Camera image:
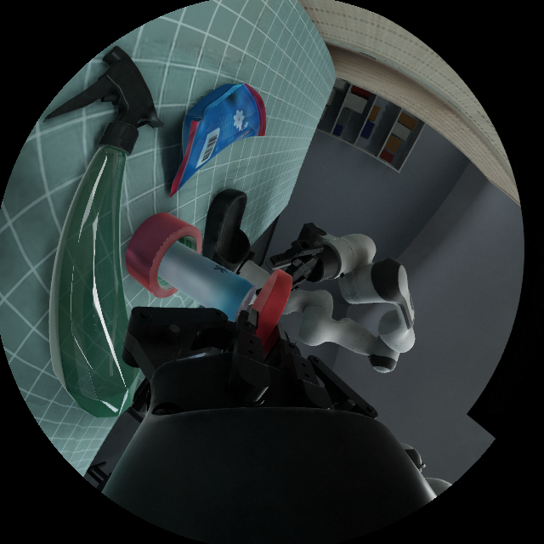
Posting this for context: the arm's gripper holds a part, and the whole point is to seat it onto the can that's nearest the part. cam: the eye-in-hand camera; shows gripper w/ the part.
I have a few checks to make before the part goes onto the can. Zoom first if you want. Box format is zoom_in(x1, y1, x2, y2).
zoom_in(180, 250, 300, 370)
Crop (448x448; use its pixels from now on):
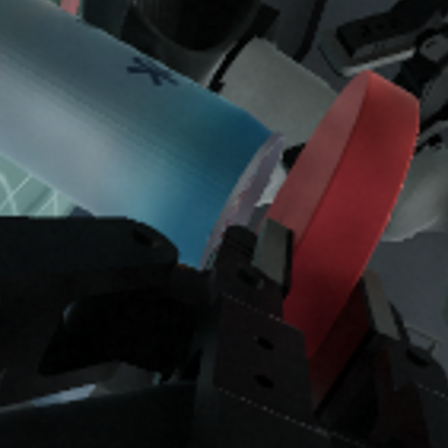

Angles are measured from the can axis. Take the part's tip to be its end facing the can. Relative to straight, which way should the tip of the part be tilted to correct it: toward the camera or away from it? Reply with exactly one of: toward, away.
away

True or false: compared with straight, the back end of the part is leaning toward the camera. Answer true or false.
false

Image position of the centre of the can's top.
(246, 207)

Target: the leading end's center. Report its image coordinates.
(277, 225)

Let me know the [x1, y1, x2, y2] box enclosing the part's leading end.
[194, 68, 368, 386]

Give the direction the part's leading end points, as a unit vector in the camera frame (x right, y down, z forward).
[-0.87, -0.49, -0.10]

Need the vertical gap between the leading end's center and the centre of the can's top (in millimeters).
12.5

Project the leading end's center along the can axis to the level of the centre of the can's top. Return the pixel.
(237, 202)
